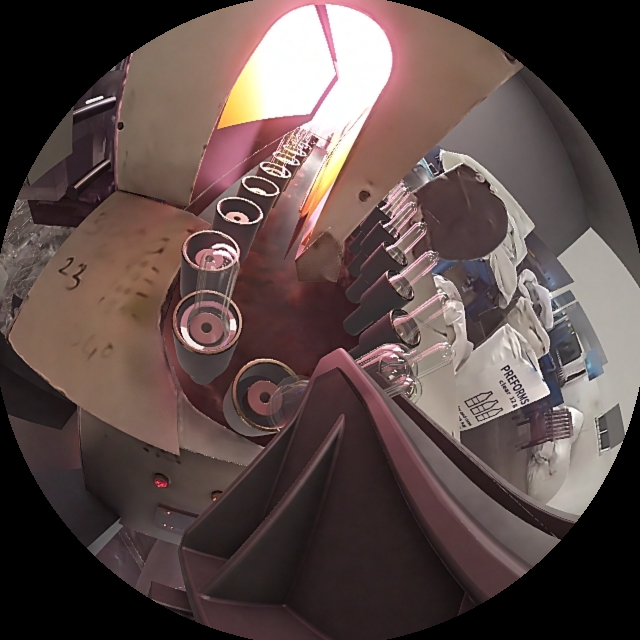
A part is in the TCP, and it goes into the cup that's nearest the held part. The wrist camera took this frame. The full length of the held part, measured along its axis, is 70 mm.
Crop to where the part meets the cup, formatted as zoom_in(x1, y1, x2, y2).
zoom_in(180, 330, 440, 590)
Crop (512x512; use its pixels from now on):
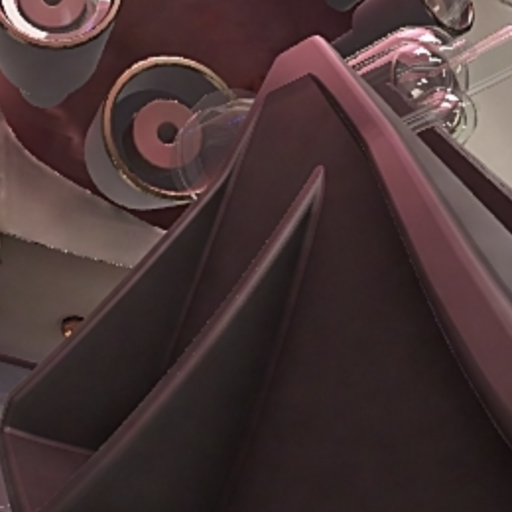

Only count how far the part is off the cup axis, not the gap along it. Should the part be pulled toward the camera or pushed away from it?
pulled

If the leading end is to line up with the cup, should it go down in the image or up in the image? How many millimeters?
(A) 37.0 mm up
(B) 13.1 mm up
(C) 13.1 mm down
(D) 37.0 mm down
B

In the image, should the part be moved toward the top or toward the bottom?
Top

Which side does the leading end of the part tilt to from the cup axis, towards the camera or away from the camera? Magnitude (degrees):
9° towards
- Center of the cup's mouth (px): (177, 126)
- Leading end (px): (216, 165)
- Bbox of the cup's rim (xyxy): [112, 64, 239, 192]
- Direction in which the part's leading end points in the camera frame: [-0.59, 0.51, 0.62]
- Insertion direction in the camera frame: [-0.48, 0.49, 0.73]
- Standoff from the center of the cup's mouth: 4.2 mm
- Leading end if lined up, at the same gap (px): (182, 123)
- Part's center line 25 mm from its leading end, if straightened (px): (262, 147)
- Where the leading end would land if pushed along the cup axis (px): (210, 167)
